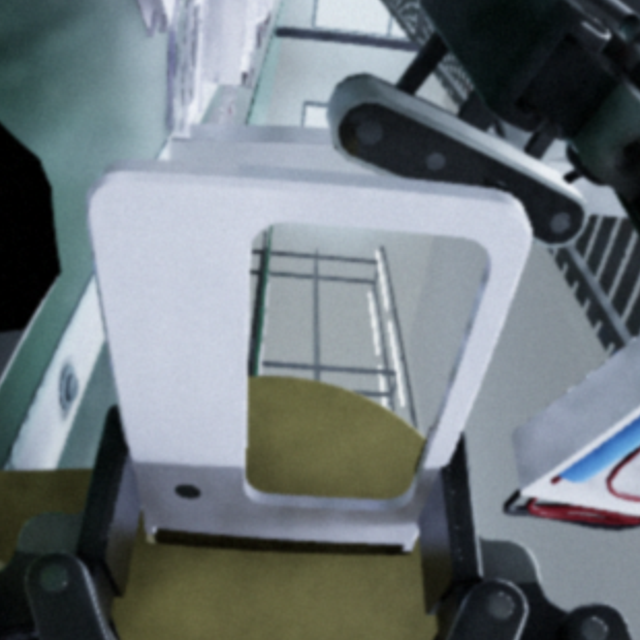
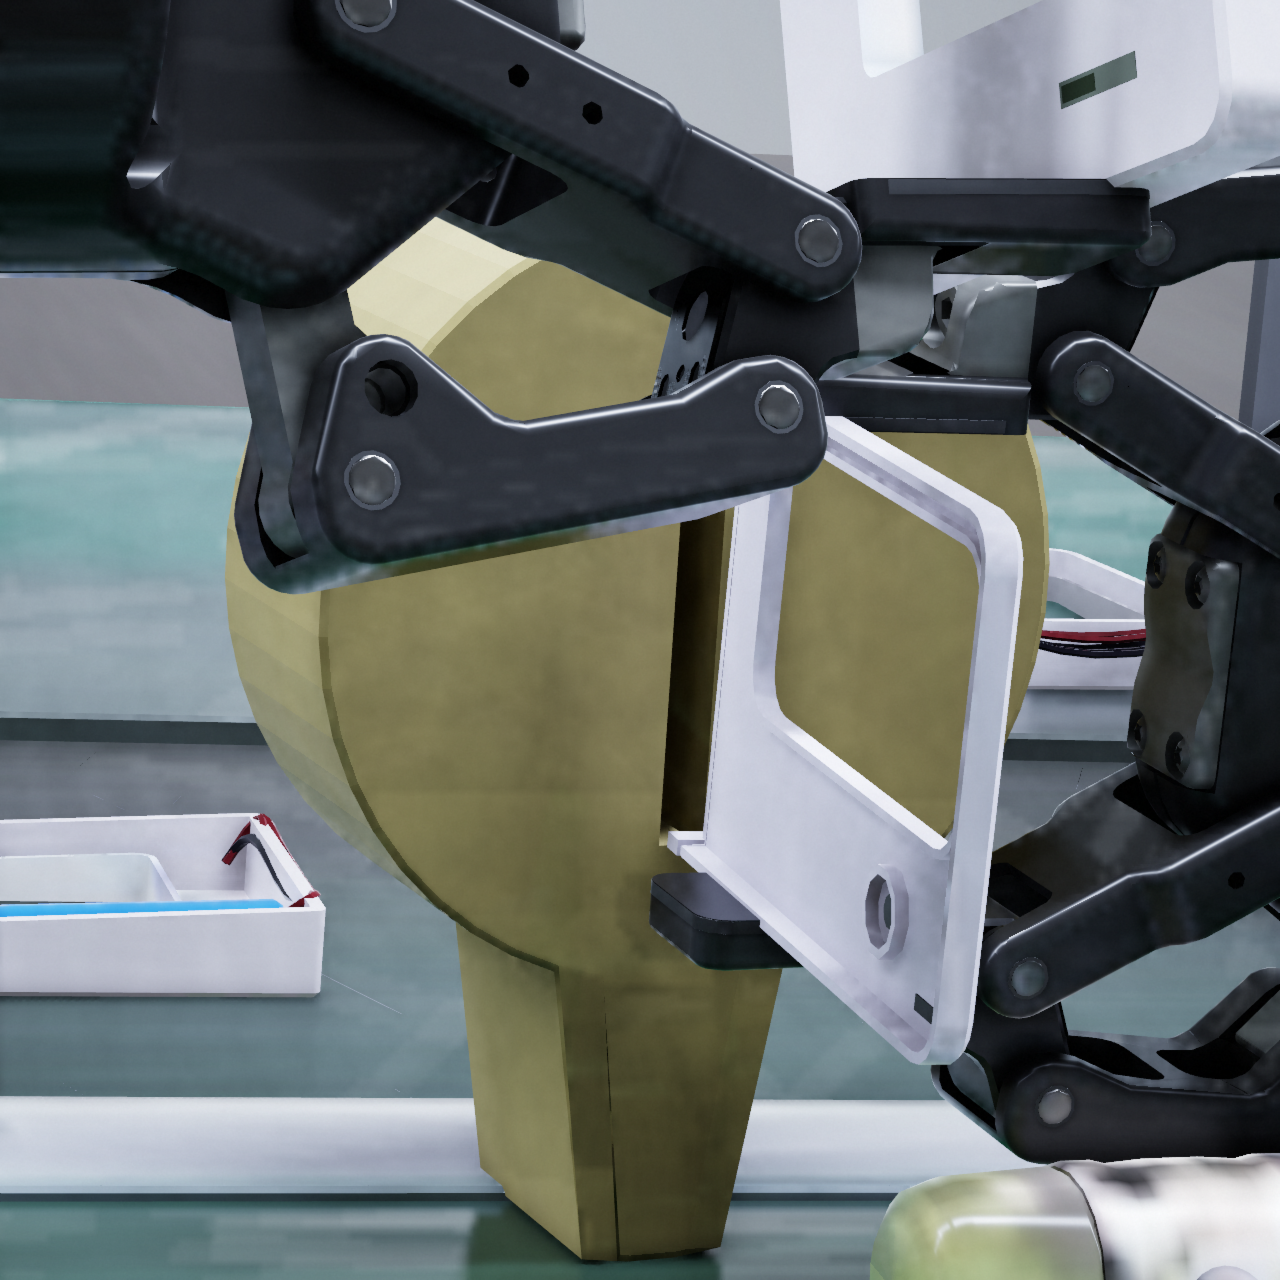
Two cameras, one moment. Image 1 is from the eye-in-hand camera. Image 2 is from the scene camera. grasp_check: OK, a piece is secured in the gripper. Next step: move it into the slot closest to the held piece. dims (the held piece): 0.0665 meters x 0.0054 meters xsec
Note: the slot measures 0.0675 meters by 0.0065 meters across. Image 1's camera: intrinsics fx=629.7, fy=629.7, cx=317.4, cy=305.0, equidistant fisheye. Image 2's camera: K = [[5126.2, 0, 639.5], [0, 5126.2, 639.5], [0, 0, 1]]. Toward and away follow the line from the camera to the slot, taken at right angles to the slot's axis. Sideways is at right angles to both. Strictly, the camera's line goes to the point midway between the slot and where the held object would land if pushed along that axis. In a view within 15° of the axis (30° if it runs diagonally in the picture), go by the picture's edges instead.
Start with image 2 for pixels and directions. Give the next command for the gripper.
Swing the piece's back end 3 degrees up in the image and 5 degrees farther from the camera, pivoting on its leading end. Then push it straight in.
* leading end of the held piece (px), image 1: [279, 536]
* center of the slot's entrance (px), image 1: [279, 540]
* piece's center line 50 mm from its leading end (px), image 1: [291, 407]
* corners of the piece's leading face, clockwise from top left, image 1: [149, 516], [410, 533], [411, 550], [146, 533]
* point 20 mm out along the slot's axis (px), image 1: [284, 507]
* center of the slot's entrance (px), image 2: [697, 600]
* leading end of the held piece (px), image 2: [708, 606]
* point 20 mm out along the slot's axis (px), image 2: [761, 633]
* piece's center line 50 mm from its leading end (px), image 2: [834, 699]
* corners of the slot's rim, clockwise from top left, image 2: [691, 350], [736, 350], [702, 843], [659, 845]
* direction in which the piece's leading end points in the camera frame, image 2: [-0.30, -0.24, 0.92]
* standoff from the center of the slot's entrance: 3 mm
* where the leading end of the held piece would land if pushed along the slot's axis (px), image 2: [698, 601]
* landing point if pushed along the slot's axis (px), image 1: [278, 541]
